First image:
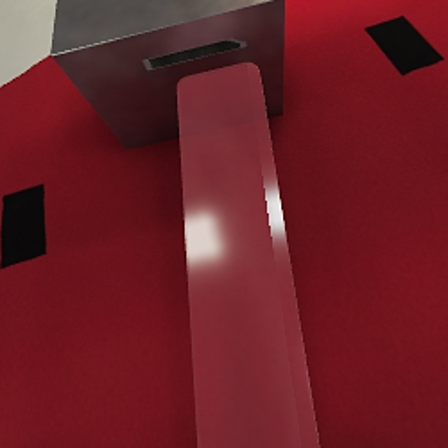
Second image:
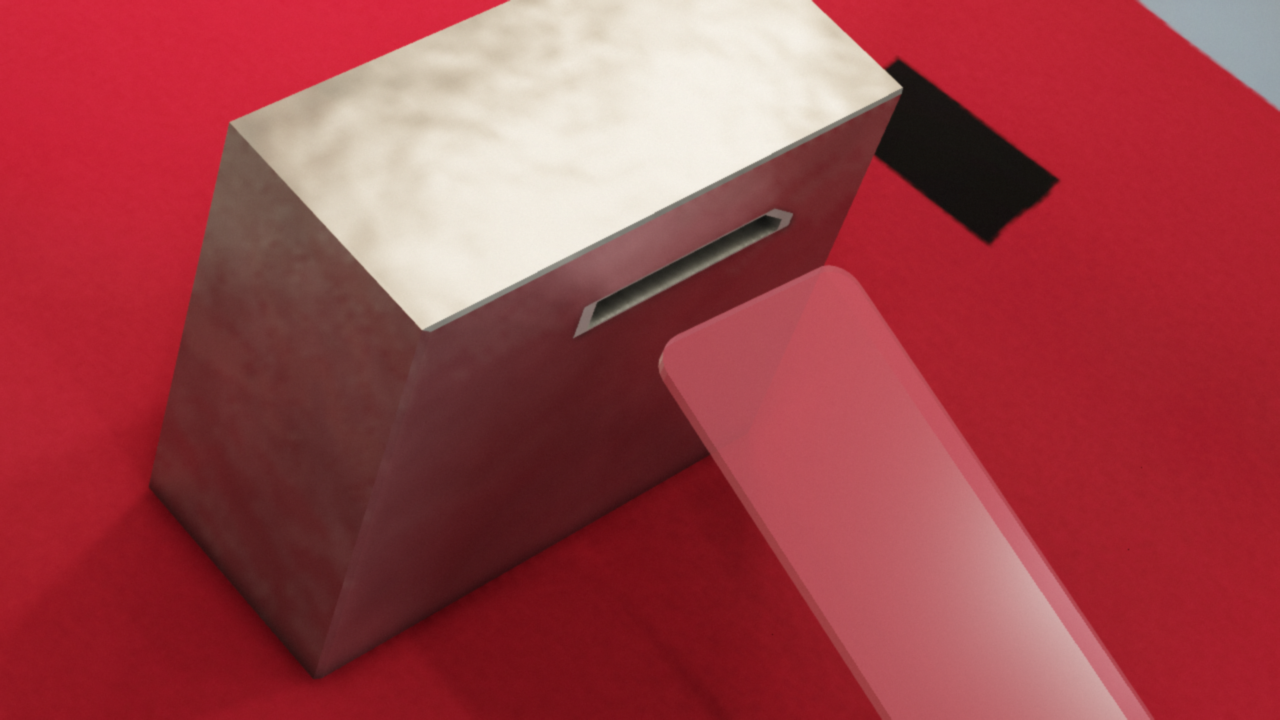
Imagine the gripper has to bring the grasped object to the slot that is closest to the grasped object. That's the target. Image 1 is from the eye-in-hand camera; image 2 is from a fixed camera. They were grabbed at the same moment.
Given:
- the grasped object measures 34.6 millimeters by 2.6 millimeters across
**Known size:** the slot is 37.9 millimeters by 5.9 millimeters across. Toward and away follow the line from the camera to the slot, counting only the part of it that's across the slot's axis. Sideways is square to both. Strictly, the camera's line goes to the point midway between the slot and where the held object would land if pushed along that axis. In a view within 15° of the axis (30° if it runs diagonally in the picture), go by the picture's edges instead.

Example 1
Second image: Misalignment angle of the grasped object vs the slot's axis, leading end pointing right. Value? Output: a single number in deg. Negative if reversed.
11

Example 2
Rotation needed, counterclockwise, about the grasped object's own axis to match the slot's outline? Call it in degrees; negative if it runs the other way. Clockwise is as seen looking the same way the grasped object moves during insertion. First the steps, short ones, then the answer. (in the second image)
Across its leading end, its midline runs from x=656, y=347 to x=836, y=262
Matched to the slot, that would run from x=662, y=339 to x=830, y=270
So it's rolled about 9° counterclockwise
Answer: -9

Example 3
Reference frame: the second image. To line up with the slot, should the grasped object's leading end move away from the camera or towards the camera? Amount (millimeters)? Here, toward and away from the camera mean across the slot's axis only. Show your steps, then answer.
The second image: leading end at x=748, y=304, slot at x=689, y=264
The first image: leading end at x=216, y=70, slot at x=194, y=53
Let g be the gap along the axis, d the offset away from the second image's camera, and s the offset to the right in the second image
s ≈ 2.0 mm
In the second image it looks 9.8 mm out along the axis: 0.93 g + 0.36 d = 9.8
In the first image it looks 7.4 mm across the axis (right is positive): 0.7 d + 0.72 s = 7.4
Solving: g = 7.2 mm, d = 8.5 mm
Answer: towards, 8.5 mm

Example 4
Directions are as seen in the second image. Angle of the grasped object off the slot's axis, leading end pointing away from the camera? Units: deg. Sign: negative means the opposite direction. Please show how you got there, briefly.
If it were straight, the grasped object would be seen about 70° from end-on
It's seen about 74° from end-on
Its rear end leans 74 - 70 = 4° away from the camera, so its leading end points towards the camera
Answer: -4
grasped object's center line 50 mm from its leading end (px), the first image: x=229, y=191
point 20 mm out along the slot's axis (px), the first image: x=201, y=91
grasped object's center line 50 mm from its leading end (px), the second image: x=939, y=594
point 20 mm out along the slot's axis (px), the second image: x=784, y=360
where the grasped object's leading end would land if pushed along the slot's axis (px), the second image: x=715, y=270
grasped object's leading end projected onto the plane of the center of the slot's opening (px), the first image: x=213, y=58
